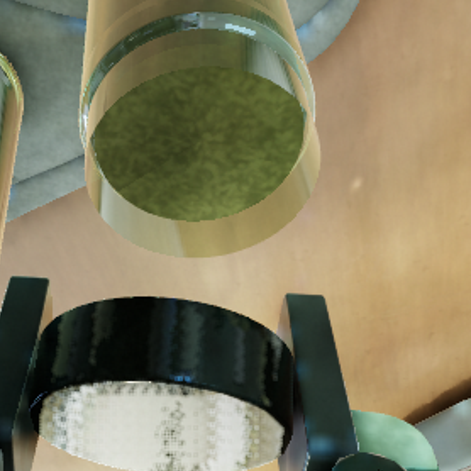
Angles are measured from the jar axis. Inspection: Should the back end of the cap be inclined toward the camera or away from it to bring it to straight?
The back end should be inclined 12° toward the camera.
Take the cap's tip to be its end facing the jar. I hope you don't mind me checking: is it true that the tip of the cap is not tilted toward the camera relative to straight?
No
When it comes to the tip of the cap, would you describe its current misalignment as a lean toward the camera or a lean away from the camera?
Toward
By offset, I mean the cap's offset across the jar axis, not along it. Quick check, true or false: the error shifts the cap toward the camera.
False
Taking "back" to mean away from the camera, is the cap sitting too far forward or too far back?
too far back
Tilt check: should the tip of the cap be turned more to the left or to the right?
left
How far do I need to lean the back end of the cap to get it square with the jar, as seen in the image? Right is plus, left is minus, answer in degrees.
8°
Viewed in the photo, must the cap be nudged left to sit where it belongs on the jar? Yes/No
No
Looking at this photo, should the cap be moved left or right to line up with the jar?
It should be moved right.
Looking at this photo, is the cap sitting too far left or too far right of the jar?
It's sitting too far left.
